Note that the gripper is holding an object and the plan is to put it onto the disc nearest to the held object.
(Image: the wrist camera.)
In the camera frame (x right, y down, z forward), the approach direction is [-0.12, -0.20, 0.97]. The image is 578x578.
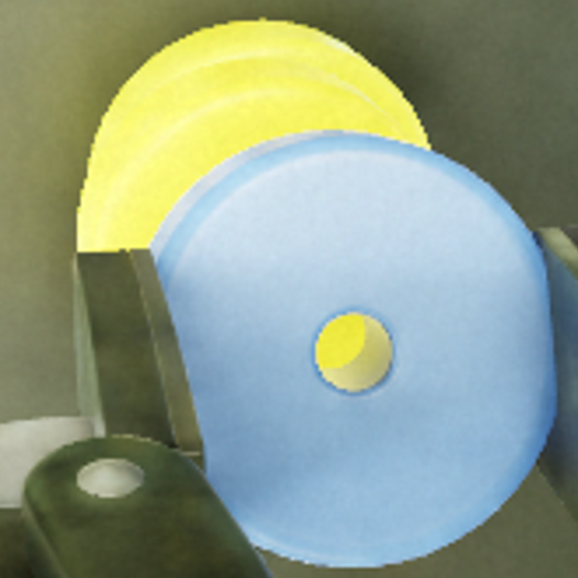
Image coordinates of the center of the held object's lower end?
(329,332)
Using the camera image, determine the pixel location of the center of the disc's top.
(272,258)
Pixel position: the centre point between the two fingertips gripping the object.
(334,333)
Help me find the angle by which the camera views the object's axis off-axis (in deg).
14°
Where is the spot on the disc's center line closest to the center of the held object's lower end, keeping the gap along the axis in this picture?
(325,333)
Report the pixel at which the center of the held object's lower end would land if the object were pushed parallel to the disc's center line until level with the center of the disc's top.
(276,257)
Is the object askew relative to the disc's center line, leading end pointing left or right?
Right
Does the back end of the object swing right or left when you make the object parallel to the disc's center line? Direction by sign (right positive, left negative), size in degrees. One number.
5
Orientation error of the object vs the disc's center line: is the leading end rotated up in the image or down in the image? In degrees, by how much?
Down, 13°
